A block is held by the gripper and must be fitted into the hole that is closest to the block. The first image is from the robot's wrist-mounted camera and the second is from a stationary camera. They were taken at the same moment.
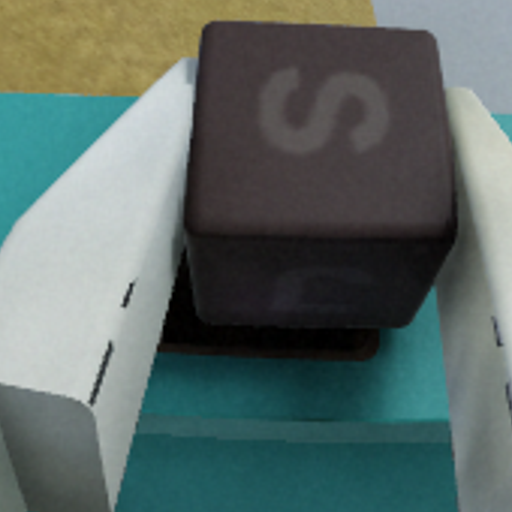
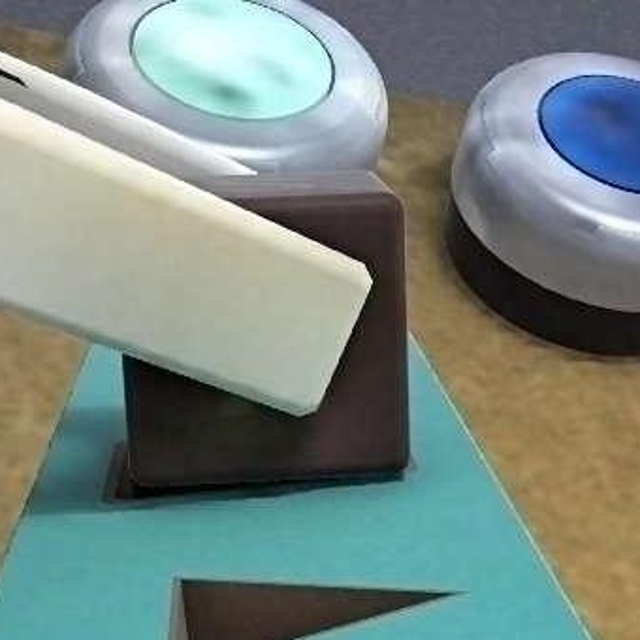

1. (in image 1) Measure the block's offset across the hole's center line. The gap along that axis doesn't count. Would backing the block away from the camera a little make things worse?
Yes
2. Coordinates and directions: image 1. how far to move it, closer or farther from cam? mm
closer, 1 mm
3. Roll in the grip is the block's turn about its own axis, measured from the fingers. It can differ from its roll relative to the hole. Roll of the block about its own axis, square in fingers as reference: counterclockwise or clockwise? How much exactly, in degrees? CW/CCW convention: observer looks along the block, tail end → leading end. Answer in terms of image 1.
counterclockwise, 5°
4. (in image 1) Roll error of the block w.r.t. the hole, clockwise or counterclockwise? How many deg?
counterclockwise, 1°
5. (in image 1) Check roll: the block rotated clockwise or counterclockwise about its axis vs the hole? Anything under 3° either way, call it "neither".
neither
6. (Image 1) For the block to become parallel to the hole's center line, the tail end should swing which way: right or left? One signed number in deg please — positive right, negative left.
-1
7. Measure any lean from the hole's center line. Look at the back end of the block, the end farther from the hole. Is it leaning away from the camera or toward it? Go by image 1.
Away
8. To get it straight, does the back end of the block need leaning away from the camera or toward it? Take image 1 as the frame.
Toward the camera
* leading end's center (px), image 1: x=305, y=234
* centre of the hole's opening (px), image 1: x=260, y=243
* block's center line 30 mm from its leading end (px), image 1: x=322, y=123
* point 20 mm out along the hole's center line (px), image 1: x=260, y=185
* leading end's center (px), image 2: x=266, y=453
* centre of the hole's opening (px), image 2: x=257, y=455
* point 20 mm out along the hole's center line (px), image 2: x=240, y=293
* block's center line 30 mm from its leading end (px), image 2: x=255, y=200
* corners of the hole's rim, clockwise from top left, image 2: x=127, y=441, x=383, y=415, x=405, y=471, x=113, y=501
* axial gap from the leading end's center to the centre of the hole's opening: 2 mm
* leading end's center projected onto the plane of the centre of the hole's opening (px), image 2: x=268, y=466
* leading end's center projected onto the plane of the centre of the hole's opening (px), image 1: x=304, y=238
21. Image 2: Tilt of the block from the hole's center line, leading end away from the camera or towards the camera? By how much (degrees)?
away, 1°
